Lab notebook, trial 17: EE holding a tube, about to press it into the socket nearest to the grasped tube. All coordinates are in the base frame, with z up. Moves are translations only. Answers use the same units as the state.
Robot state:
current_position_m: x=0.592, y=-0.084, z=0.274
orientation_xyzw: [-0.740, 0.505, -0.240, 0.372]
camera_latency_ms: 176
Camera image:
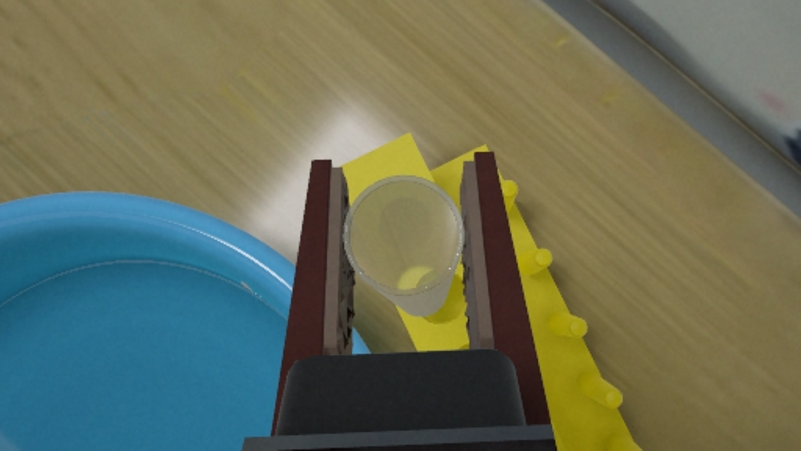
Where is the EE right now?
x=0.592, y=-0.084, z=0.274
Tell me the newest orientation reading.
[-0.740, 0.505, -0.240, 0.372]
